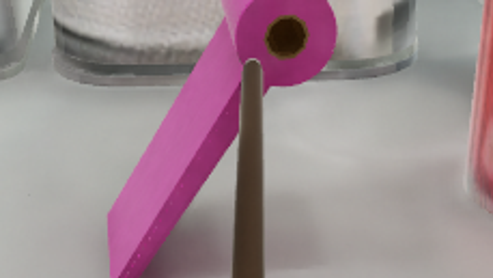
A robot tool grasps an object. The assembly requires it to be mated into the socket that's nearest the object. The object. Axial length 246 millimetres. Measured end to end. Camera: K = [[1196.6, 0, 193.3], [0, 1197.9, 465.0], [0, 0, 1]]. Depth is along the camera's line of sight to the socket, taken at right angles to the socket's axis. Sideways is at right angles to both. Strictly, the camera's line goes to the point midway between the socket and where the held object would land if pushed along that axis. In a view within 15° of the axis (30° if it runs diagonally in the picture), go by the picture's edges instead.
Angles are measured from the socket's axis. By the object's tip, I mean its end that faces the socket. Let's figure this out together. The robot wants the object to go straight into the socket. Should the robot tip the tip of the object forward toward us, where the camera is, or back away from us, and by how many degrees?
Back away from us, 6 degrees.
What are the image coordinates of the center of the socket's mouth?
(286, 37)
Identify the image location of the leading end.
(252, 65)
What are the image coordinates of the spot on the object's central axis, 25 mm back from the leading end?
(251, 136)
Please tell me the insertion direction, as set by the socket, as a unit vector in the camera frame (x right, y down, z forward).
[-0.08, -0.63, 0.78]
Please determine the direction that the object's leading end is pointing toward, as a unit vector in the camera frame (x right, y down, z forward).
[0.04, -0.75, 0.66]
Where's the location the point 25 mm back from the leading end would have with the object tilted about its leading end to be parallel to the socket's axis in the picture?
(268, 115)
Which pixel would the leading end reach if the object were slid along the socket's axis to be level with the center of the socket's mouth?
(246, 47)
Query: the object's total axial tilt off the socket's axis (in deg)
12
